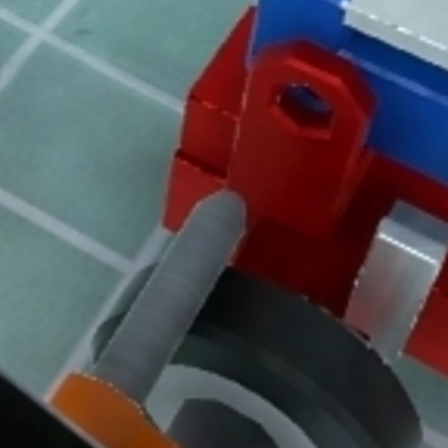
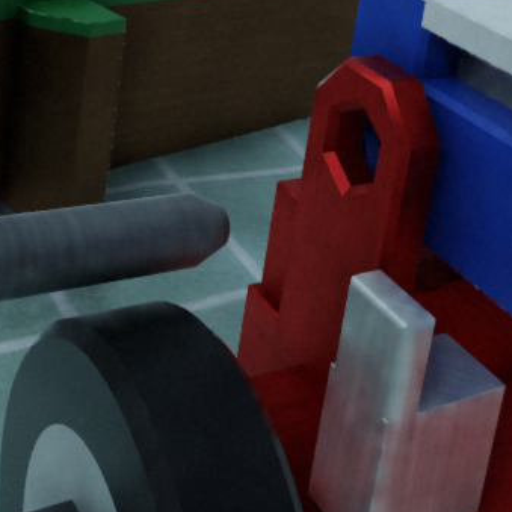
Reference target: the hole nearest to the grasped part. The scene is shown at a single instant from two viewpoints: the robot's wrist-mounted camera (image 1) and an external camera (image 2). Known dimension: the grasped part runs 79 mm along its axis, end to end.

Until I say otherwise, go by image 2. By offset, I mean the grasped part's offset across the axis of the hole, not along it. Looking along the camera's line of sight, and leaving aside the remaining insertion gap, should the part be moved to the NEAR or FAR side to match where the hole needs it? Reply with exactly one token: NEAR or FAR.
NEAR
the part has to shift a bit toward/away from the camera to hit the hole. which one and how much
toward, 7.9 mm
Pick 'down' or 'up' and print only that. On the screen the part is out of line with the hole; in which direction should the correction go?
up
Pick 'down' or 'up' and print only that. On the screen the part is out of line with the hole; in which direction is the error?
down
